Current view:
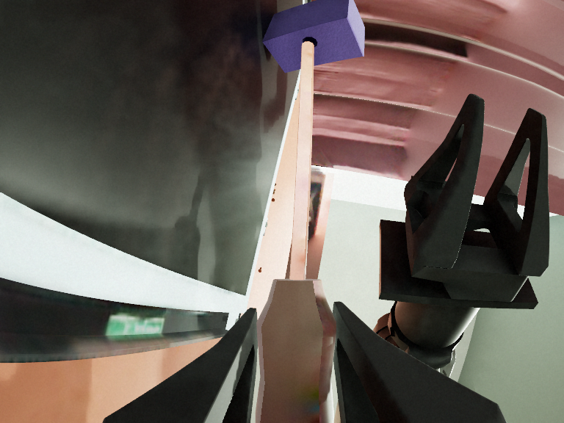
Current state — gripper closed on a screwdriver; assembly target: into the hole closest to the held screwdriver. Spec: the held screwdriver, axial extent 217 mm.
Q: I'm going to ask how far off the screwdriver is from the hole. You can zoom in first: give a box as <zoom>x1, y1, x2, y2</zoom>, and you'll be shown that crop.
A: <zoom>250, 0, 350, 100</zoom>
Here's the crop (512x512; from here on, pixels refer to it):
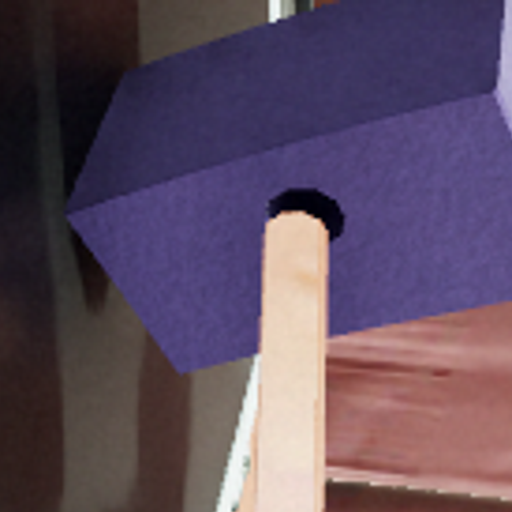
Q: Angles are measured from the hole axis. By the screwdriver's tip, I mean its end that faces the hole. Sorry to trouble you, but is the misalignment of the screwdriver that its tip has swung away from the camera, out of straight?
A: No
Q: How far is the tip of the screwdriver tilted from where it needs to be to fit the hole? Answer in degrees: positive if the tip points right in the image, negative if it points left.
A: -10°
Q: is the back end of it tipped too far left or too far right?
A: right
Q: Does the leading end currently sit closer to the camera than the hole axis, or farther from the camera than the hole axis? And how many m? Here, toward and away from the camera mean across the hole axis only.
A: Closer, 0.004 m
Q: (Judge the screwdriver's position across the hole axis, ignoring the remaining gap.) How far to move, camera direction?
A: 4 mm away from the camera.
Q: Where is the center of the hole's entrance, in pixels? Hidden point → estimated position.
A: (304, 218)
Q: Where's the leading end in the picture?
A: (295, 232)
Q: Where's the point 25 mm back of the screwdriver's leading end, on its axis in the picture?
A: (297, 434)
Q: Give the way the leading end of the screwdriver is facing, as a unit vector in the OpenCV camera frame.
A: [0.04, -0.98, 0.18]
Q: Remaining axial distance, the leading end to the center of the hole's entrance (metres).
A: 0.007 m
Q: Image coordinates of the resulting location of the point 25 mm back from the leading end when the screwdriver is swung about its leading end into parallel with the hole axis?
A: (253, 405)
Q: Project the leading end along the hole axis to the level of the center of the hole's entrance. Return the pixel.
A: (305, 191)
